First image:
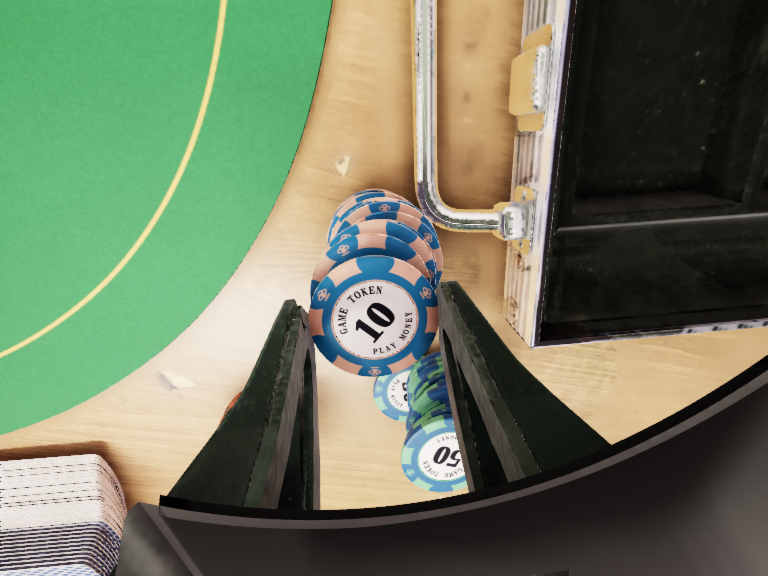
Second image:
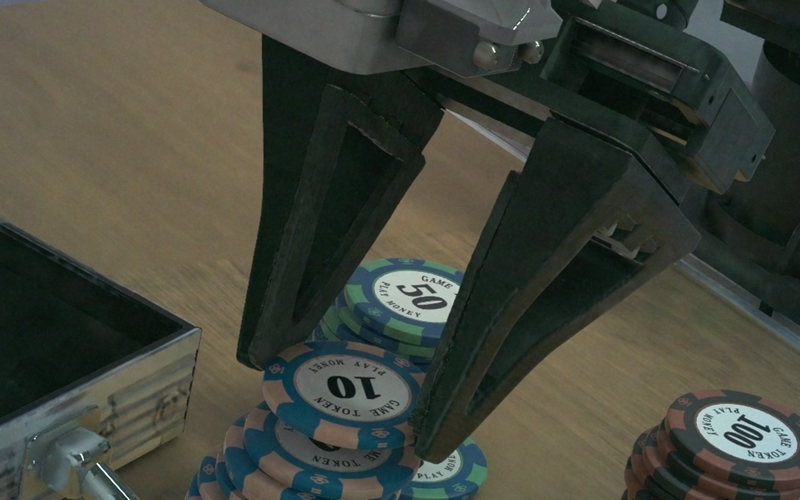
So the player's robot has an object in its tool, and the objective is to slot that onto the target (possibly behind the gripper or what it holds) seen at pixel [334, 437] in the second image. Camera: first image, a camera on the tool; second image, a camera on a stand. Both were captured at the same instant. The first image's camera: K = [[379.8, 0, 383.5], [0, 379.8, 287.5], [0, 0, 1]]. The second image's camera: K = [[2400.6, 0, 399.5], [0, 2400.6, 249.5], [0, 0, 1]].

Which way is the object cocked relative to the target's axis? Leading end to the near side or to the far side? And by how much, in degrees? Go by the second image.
Far side, 1°

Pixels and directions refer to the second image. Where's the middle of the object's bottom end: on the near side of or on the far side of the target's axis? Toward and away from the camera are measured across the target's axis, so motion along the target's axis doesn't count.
Far side

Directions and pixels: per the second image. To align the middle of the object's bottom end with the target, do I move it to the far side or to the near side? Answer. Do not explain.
Near side

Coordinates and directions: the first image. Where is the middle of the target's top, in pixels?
(371, 295)

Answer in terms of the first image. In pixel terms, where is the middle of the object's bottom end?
(374, 316)

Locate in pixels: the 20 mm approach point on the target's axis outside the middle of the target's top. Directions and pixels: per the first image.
(375, 322)

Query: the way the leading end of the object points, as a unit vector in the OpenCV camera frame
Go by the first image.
[-0.08, -0.34, 0.94]

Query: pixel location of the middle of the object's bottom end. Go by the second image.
(350, 399)

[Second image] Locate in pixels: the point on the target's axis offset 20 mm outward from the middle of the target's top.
(350, 361)

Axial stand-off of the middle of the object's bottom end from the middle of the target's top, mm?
8.3 mm

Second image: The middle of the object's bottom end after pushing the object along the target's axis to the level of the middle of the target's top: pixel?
(343, 430)

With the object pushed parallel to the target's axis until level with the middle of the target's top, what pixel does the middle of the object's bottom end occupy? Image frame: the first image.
(373, 305)

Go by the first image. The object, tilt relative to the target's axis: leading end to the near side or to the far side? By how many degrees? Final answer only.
Far side, 1°
